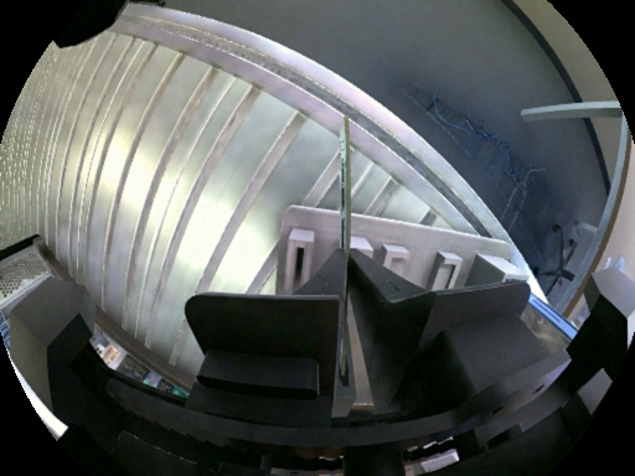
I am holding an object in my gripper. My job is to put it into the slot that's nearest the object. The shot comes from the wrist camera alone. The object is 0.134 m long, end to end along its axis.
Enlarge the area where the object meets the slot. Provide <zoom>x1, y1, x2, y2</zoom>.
<zoom>210, 140, 520, 450</zoom>
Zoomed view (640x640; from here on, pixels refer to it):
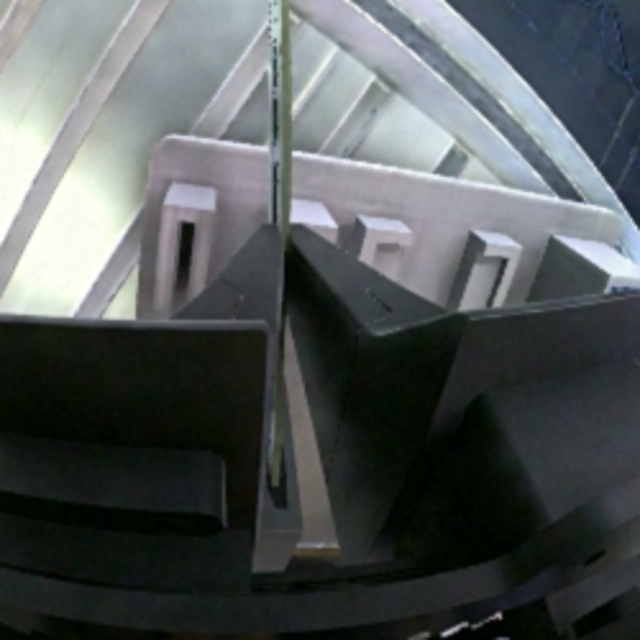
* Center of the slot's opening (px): [276, 466]
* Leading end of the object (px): [271, 451]
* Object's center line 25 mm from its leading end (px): [274, 386]
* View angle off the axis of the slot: 42.1°
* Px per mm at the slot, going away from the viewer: 2.3
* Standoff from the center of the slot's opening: 7.4 mm
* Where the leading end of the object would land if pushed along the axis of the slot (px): [267, 466]
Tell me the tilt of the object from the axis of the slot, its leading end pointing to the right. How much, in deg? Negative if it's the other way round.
10.4
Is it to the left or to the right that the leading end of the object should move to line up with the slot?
Right
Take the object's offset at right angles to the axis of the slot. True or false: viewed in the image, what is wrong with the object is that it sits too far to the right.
False
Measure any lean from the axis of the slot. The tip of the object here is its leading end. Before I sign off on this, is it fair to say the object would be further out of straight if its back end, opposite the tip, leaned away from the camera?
Yes
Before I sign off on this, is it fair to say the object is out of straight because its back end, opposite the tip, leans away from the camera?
Yes
